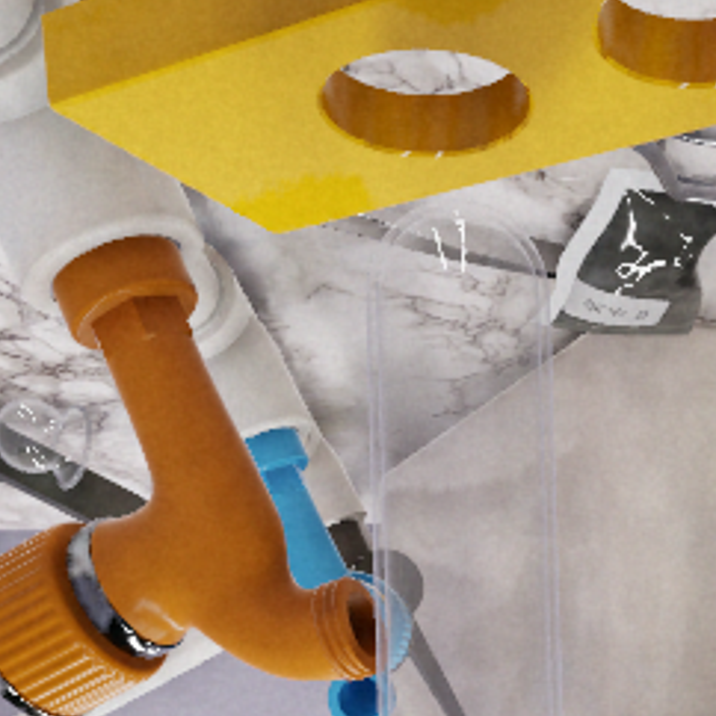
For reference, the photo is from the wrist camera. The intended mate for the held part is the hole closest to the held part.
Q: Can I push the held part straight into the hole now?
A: No. Move the held part 2.8 mm left. Then slide it straight in.
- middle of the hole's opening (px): (426, 107)
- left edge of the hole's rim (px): (320, 106)
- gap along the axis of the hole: 10.5 mm
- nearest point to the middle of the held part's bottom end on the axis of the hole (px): (429, 207)
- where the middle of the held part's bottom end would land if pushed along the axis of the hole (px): (452, 107)
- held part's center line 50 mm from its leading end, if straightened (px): (469, 678)
